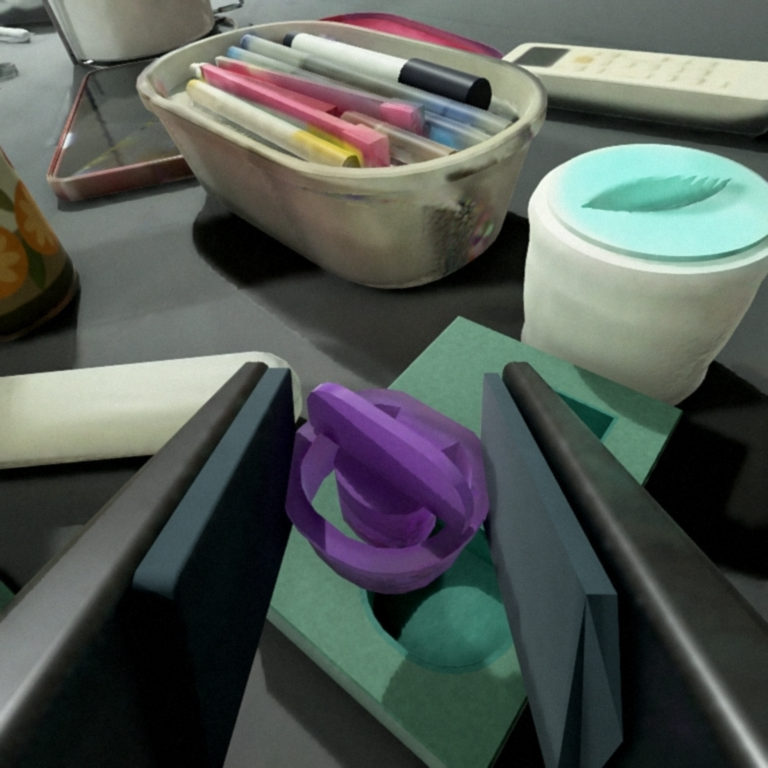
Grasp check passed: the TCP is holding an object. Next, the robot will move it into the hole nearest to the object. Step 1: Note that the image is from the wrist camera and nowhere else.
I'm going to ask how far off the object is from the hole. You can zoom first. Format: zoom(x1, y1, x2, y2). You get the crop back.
zoom(150, 240, 610, 700)
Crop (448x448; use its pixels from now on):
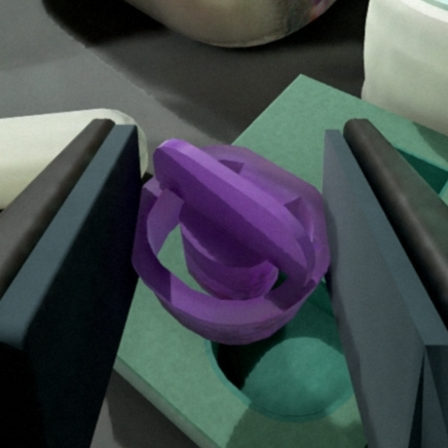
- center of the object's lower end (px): (230,262)
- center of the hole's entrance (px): (286,331)
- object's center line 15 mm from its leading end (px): (229,208)
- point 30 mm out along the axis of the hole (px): (285,254)
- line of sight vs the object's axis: 28 degrees
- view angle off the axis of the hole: 22 degrees
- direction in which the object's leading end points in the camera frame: [0.01, 0.66, 0.75]
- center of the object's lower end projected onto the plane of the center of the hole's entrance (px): (242,331)
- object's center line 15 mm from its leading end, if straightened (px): (221,209)
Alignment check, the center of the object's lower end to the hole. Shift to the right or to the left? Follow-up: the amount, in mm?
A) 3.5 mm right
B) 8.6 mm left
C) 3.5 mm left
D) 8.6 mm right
D
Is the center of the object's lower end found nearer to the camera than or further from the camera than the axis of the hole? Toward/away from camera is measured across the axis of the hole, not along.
further
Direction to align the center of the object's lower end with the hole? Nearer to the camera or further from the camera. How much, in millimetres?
0.7 mm nearer
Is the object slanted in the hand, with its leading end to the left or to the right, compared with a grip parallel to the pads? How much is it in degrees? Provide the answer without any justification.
0 degrees
